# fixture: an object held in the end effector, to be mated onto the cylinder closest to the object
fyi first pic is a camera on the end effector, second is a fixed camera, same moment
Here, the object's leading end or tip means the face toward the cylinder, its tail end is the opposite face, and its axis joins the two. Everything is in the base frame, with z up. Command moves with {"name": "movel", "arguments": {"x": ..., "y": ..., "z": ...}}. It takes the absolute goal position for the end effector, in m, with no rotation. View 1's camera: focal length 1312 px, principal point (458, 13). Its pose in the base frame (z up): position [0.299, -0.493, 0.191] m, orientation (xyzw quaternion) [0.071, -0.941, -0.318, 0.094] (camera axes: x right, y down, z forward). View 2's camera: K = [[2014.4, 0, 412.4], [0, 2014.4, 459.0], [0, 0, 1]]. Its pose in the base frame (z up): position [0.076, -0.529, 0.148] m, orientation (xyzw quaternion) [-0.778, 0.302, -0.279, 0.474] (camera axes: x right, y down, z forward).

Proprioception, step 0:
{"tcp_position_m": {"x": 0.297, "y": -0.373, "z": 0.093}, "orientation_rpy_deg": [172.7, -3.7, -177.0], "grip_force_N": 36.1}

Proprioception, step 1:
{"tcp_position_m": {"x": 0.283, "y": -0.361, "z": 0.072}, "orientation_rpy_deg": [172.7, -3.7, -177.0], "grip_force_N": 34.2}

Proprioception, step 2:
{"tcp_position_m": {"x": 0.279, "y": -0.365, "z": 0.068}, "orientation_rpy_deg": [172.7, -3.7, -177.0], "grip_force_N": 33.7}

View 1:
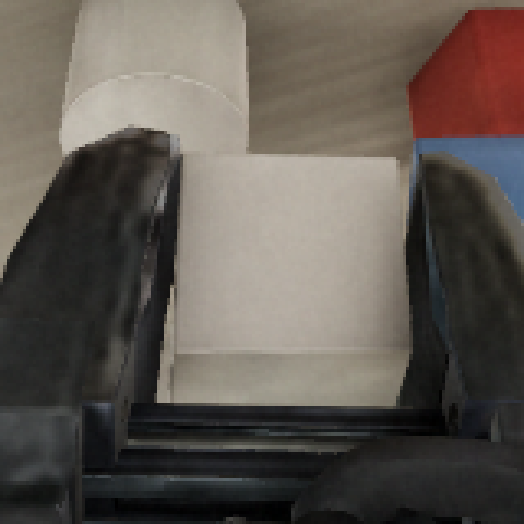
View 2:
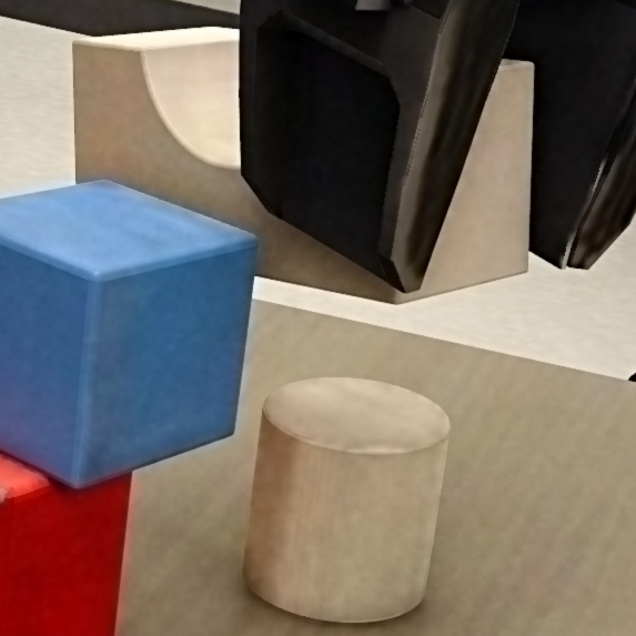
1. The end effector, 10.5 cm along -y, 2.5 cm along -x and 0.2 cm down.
{"name": "movel", "arguments": {"x": 0.254, "y": -0.470, "z": 0.066}}
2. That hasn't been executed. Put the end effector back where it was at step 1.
{"name": "movel", "arguments": {"x": 0.283, "y": -0.361, "z": 0.072}}
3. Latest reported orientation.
[172.7, -3.7, -177.0]
